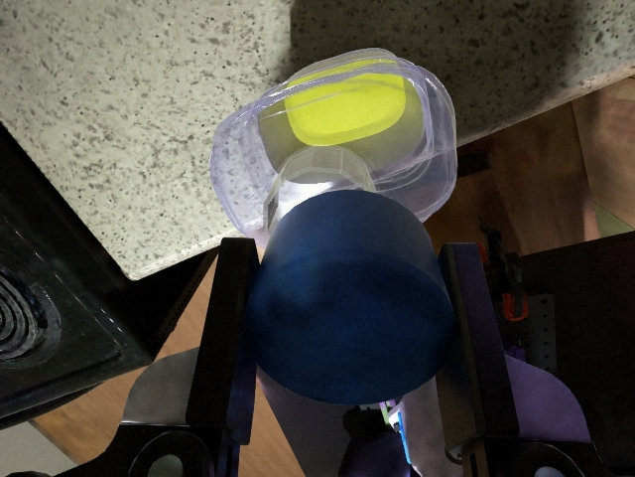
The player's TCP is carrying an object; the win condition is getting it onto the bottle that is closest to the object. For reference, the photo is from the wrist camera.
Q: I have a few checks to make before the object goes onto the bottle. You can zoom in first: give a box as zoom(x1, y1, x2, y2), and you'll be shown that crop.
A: zoom(240, 70, 580, 410)
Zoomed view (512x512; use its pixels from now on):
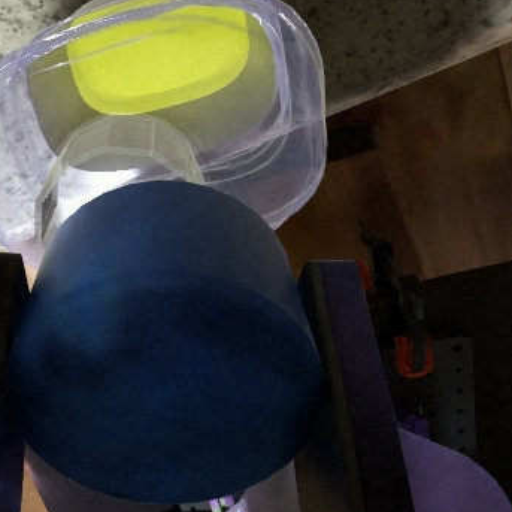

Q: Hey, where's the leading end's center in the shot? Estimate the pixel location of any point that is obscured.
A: (163, 290)

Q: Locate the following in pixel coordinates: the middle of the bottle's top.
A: (120, 230)

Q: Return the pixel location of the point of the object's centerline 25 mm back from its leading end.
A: (162, 400)

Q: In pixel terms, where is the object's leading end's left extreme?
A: (39, 281)

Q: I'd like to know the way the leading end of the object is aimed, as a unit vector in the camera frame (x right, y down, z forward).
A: [0.07, -0.53, 0.84]

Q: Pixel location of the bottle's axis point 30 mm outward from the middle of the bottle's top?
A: (109, 312)

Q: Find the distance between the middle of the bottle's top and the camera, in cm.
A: 12.0 cm

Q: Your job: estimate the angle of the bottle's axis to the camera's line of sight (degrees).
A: 26°

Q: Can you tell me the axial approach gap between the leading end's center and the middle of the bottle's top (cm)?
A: 2.3 cm

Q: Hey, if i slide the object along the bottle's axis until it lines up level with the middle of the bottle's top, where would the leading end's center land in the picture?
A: (162, 231)

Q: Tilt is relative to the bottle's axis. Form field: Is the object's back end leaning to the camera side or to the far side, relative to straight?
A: The back end leans 4° to the far side.

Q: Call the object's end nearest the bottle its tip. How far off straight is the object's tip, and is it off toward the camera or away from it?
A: 4°, toward the camera
